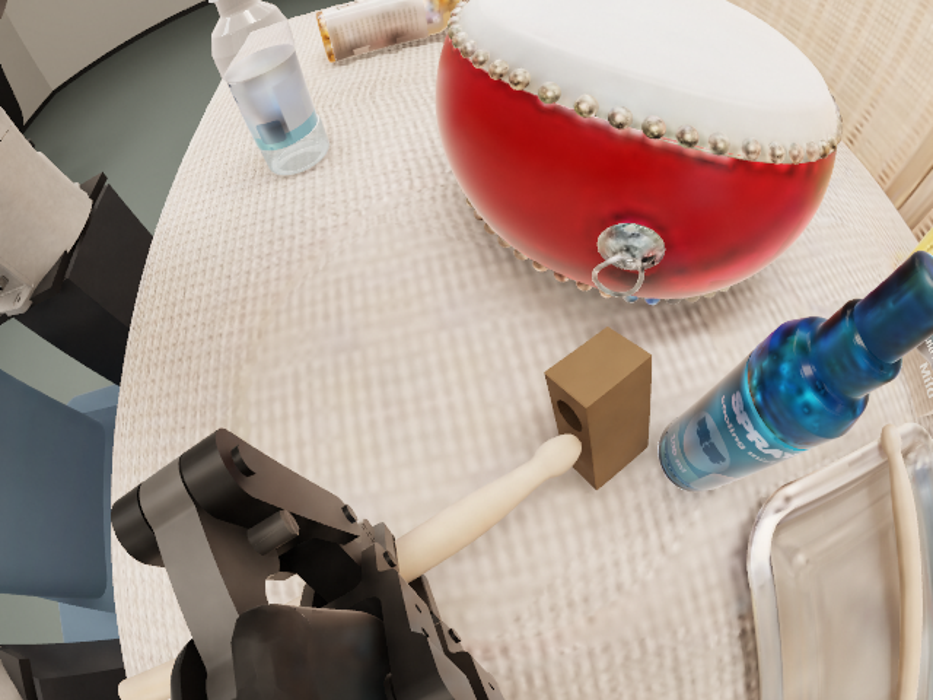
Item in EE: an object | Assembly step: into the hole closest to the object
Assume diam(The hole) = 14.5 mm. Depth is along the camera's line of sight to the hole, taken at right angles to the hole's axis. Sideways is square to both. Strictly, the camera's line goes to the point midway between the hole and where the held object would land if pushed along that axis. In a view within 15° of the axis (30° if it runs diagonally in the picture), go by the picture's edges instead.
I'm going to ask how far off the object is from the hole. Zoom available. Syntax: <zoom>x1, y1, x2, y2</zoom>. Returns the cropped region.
<zoom>430, 380, 620, 570</zoom>
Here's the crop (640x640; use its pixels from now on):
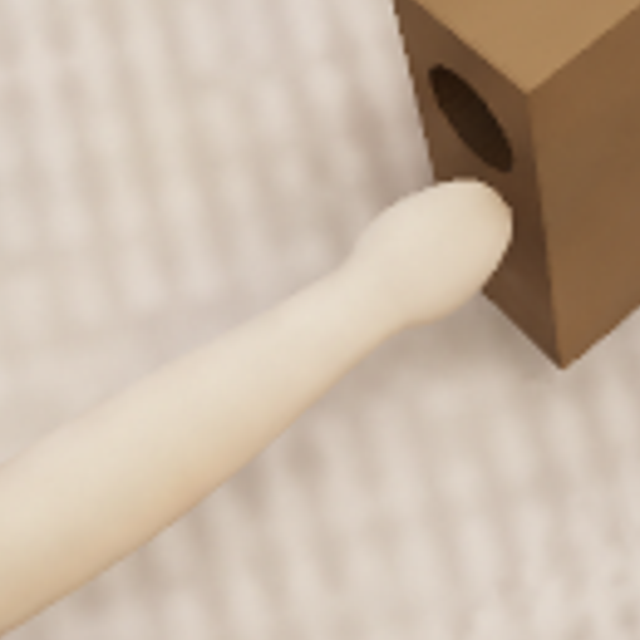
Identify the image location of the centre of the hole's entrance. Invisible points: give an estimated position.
(470, 119)
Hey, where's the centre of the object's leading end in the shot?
(499, 200)
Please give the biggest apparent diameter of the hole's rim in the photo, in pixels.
130 px
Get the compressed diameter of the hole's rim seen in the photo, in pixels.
41 px
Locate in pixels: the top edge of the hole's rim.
(431, 67)
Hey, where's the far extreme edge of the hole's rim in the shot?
(456, 133)
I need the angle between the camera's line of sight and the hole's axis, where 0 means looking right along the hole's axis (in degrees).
72°
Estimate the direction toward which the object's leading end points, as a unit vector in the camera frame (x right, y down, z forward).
[0.82, -0.53, 0.22]
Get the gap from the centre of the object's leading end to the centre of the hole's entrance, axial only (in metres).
0.0025 m
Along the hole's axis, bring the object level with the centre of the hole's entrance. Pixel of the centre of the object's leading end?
(516, 187)
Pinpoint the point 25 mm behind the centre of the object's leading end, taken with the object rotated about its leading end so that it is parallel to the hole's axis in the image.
(319, 335)
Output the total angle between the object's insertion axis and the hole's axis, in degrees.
1°
